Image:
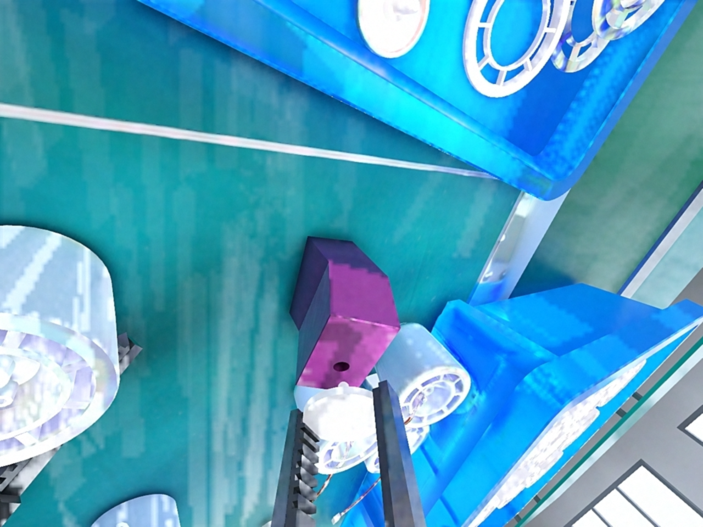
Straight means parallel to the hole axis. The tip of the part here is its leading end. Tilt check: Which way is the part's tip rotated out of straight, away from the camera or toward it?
The tip is rotated 6° away from the camera.
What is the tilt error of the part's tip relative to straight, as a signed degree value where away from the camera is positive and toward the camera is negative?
+6°
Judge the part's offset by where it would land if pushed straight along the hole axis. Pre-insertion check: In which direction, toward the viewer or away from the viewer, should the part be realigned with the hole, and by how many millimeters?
Away from the viewer, 1.9 mm
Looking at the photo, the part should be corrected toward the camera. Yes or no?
No
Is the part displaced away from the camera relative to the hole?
No
